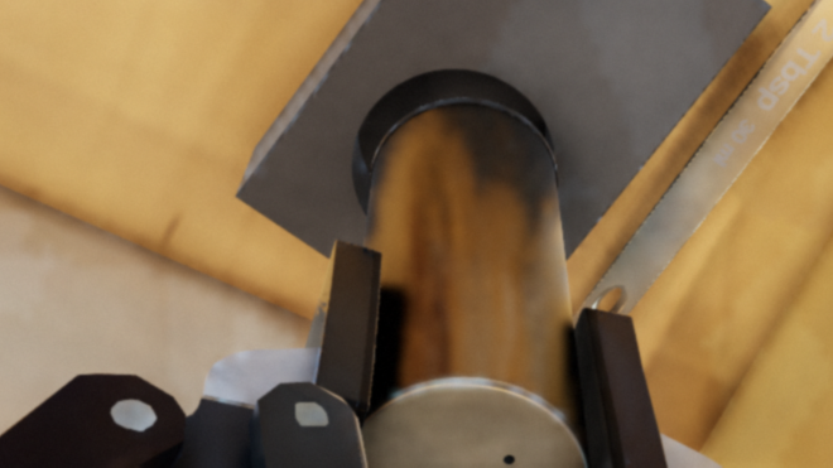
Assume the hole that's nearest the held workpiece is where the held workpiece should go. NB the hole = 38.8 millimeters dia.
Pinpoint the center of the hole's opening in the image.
(453, 167)
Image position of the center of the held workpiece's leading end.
(463, 181)
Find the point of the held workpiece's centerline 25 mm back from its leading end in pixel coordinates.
(465, 256)
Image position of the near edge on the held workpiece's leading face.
(458, 97)
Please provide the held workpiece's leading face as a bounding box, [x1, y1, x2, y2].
[370, 97, 556, 260]
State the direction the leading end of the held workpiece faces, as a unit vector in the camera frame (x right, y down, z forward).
[-0.02, -0.43, 0.90]
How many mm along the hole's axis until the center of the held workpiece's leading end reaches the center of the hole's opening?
17.1 mm
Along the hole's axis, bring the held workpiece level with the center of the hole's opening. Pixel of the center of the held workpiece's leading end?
(461, 152)
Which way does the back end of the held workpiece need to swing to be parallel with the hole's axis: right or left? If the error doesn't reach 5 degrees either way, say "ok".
ok
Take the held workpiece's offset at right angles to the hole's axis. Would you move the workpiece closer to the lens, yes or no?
No
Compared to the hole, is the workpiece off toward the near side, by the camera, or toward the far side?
Toward the near side, 3.0 mm.
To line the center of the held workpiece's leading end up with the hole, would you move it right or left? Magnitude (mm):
1.7 mm left
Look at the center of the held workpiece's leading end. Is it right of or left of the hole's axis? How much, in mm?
1.7 mm right
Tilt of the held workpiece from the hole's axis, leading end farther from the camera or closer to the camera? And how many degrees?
10 degrees closer
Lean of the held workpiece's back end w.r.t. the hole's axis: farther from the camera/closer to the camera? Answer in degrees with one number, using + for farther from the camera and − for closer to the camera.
10
